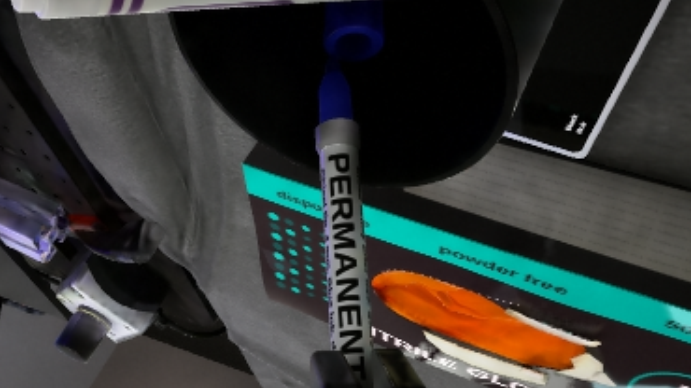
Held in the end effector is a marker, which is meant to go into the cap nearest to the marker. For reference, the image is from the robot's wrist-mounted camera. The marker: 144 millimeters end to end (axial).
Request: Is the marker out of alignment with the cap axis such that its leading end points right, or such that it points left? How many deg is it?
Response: 4 deg left
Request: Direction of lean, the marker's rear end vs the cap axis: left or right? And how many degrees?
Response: 4 deg right
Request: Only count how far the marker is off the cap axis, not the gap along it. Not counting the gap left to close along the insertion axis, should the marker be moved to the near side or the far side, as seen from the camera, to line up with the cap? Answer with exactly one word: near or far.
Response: near
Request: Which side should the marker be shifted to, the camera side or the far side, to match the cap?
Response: The camera side, 2.0 mm.
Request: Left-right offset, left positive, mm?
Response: 5.7 mm
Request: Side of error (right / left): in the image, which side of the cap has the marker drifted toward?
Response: Left
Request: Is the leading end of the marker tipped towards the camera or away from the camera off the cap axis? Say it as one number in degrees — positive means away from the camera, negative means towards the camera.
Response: 0
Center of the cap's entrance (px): (353, 44)
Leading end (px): (331, 55)
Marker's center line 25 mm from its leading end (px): (337, 136)
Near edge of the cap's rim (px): (353, 33)
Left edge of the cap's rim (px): (335, 45)
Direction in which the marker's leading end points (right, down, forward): [-0.01, -0.95, 0.31]
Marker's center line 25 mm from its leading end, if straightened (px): (330, 137)
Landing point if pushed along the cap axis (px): (331, 50)
